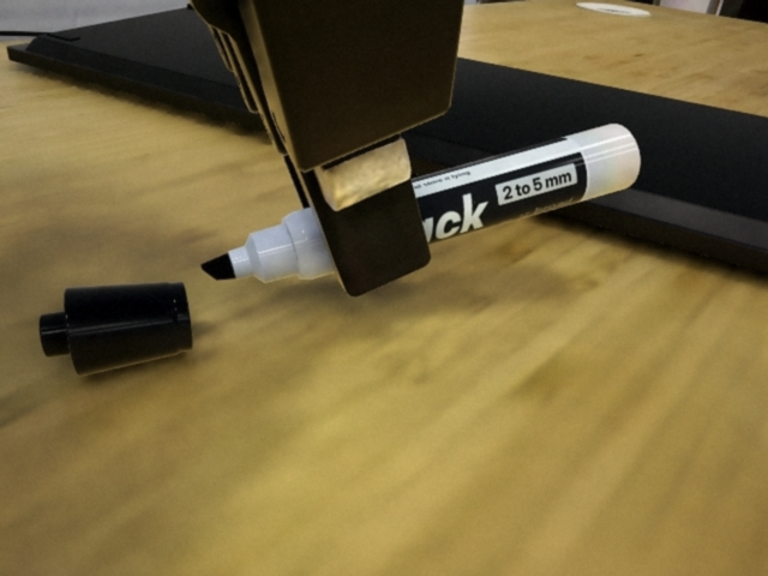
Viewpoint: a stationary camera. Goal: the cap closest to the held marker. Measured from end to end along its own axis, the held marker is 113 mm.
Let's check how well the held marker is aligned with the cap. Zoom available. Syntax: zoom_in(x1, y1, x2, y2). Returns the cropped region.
zoom_in(120, 170, 340, 390)
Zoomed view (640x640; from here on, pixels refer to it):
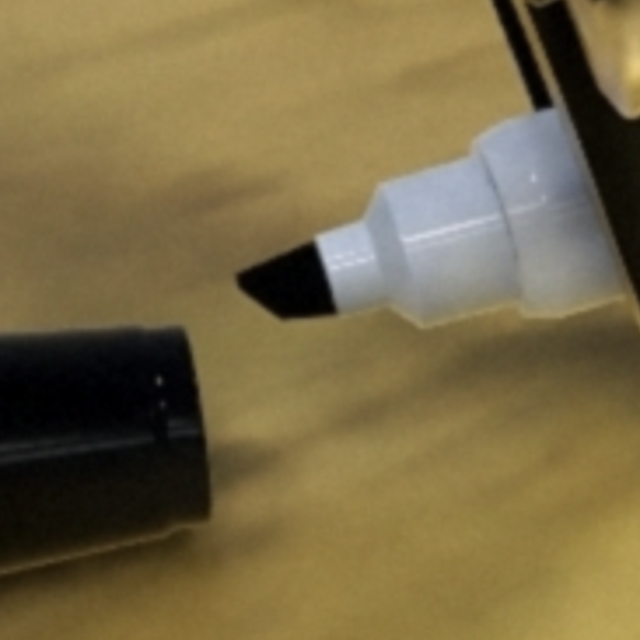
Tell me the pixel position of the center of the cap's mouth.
(197, 423)
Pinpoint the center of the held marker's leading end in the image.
(239, 294)
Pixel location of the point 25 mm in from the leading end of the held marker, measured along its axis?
(544, 207)
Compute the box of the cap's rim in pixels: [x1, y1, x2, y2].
[184, 337, 211, 508]
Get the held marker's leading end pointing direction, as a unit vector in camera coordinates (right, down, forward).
[-0.93, 0.29, -0.24]
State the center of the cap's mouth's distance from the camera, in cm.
14.2 cm
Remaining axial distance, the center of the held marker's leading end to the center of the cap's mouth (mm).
5 mm
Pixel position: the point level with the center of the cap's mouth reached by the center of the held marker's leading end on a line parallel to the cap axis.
(177, 301)
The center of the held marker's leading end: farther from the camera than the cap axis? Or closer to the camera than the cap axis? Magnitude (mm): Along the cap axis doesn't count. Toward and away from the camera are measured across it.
Unclear from this view: somewhere between 6 mm closer and 11 mm farther. A closer look or another angle would help.
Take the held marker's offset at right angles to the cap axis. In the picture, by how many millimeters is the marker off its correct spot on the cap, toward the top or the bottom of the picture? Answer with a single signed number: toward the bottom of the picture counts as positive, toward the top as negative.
-9 mm
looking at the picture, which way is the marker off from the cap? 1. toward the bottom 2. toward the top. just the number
2
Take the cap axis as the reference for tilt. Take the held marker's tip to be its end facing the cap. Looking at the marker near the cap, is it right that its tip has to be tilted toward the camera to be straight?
Yes
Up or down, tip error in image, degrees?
Down 9°
